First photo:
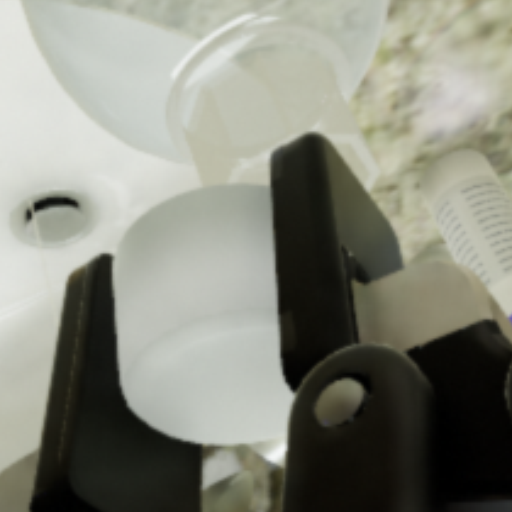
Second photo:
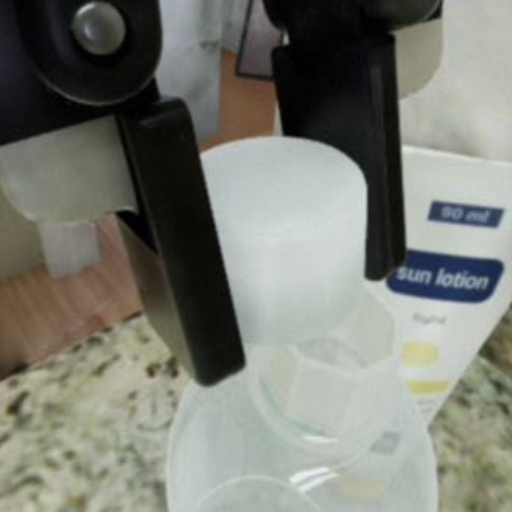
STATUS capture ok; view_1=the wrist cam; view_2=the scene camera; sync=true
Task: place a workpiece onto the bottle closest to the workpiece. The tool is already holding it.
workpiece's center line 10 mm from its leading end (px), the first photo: (236, 326)
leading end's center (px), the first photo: (227, 264)
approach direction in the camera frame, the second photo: [-0.05, 0.83, 0.55]
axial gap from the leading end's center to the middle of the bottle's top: 9 mm
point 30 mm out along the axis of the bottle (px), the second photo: (377, 173)
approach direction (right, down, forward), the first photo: [-0.28, -0.80, 0.53]
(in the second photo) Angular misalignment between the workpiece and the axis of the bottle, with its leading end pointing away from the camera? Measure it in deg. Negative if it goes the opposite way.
-2
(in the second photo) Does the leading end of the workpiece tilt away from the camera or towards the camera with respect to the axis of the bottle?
towards
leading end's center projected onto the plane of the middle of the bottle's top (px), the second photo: (265, 311)
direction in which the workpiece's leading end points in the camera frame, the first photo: [-0.14, -0.78, 0.61]
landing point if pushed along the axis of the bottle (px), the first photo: (210, 211)
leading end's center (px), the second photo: (271, 275)
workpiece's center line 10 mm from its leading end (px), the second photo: (267, 224)
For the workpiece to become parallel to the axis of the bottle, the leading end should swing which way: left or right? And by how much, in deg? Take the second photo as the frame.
9° left
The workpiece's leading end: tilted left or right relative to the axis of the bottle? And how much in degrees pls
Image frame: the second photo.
9° right
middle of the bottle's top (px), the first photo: (298, 195)
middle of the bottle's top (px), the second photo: (336, 317)
